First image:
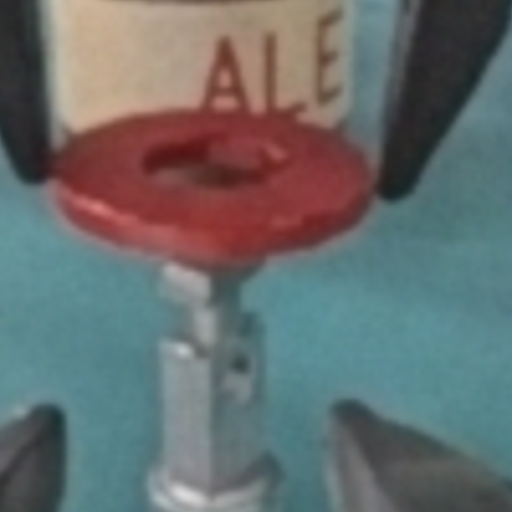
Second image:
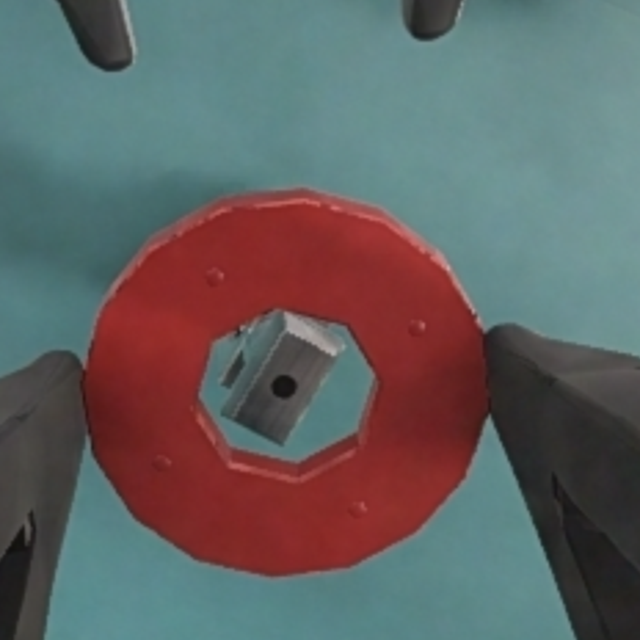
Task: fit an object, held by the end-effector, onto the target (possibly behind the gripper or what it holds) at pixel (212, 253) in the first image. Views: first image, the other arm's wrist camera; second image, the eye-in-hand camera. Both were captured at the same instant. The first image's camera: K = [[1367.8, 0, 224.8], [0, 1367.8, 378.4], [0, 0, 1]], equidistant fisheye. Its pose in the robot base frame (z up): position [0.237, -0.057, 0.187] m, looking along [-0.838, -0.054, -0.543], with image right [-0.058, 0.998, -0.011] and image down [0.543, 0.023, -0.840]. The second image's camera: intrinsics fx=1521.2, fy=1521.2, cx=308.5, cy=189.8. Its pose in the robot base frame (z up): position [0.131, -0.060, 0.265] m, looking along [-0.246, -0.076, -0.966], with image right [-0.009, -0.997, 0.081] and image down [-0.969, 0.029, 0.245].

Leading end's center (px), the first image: x=211, y=193
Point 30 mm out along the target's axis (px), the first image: x=208, y=55
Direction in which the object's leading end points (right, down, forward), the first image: [-0.02, 0.86, 0.51]
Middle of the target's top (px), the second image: x=284, y=386
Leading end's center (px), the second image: x=286, y=378
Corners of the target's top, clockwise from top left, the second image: x=285, y=325, x=341, y=356, x=282, y=447, x=227, y=417
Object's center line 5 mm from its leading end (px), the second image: x=287, y=397
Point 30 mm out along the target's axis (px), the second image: x=303, y=499
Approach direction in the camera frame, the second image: [-0.08, -0.24, 0.97]
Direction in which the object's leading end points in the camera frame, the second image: [-0.05, -0.28, 0.96]
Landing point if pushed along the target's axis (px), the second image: x=279, y=340
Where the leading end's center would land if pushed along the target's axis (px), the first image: x=213, y=273

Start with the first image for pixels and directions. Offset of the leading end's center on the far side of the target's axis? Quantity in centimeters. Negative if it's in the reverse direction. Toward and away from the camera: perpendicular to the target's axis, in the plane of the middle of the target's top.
-0.59

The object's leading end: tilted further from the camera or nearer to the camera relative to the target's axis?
Nearer

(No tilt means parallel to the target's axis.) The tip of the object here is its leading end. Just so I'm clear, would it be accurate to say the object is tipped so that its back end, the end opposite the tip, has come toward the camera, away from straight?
No

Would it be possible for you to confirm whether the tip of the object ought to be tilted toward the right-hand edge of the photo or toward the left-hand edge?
It ought to be tilted toward the right-hand edge.

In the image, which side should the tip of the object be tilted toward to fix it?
Right

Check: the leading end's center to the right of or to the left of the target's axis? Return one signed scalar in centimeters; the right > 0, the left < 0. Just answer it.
0.01

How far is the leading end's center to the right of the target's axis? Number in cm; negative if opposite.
0.01
